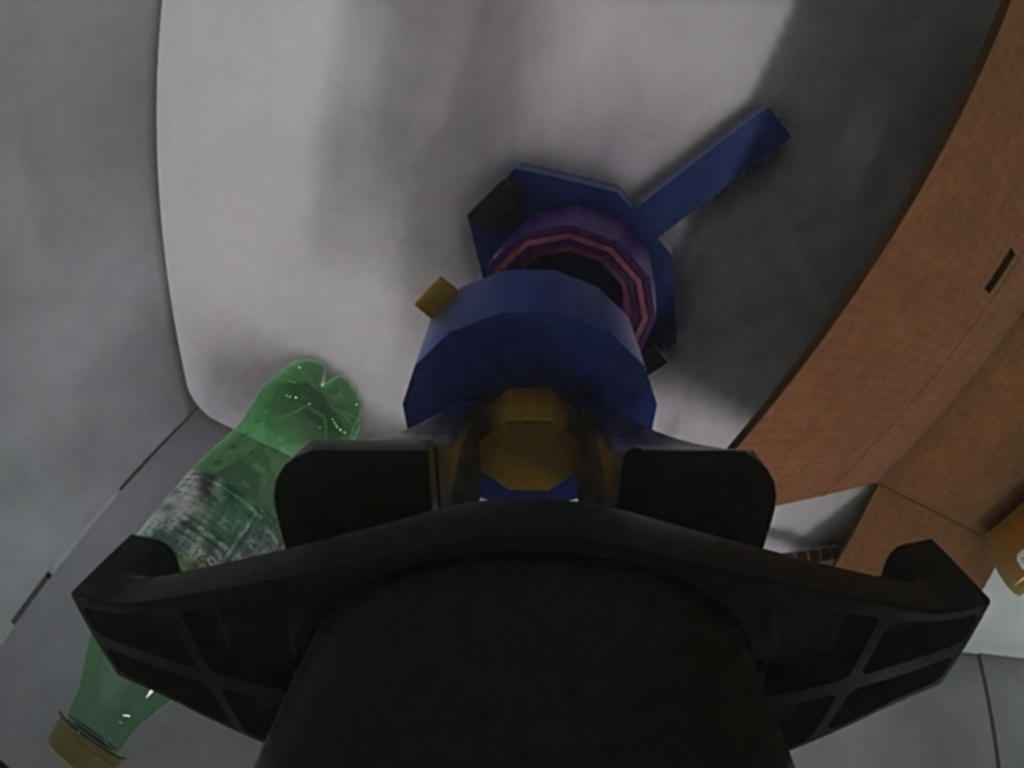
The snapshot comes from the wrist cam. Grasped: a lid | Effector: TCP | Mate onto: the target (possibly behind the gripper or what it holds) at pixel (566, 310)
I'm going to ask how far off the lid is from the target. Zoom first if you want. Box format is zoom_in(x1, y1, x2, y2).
zoom_in(340, 150, 740, 550)
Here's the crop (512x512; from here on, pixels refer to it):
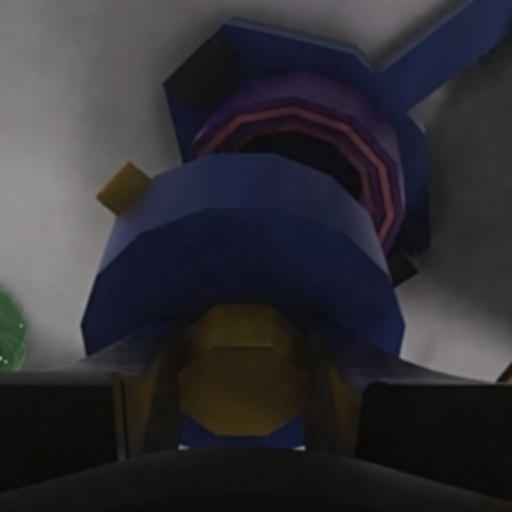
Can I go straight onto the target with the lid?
Not yet. Swing the lid's back end 11 deg left and 3 deg to the far side, pivoting on its leading end. Shift the lid 5.1 mm right and 10.7 mm to the near side. Then slide it straight on.
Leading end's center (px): [243, 282]
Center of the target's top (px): [289, 205]
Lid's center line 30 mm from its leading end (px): [242, 362]
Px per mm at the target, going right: 3.6
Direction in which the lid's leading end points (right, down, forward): [0.03, -0.59, 0.81]
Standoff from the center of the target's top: 26.2 mm
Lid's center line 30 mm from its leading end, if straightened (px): [214, 361]
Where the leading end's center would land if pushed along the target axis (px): [261, 230]
